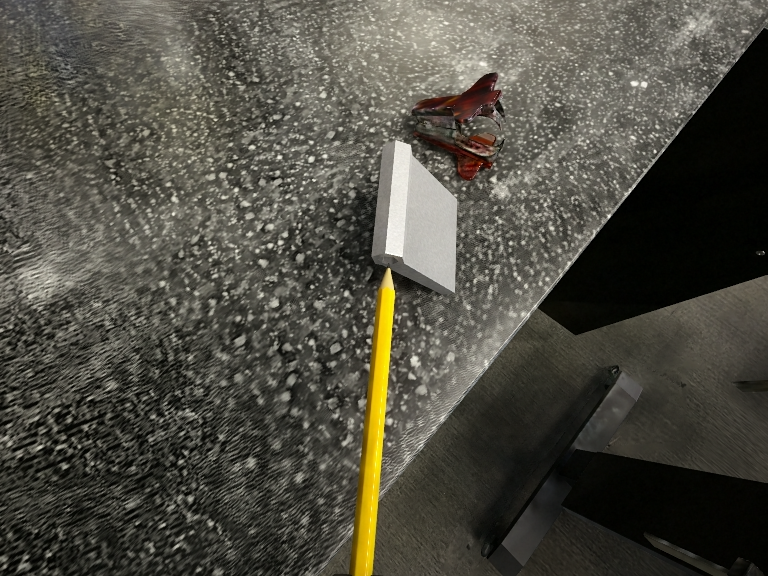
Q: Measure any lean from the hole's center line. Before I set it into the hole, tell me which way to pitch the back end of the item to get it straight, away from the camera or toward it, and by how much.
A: Away from the camera by 5°
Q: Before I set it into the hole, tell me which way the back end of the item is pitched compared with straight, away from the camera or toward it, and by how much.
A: Toward the camera by 5°
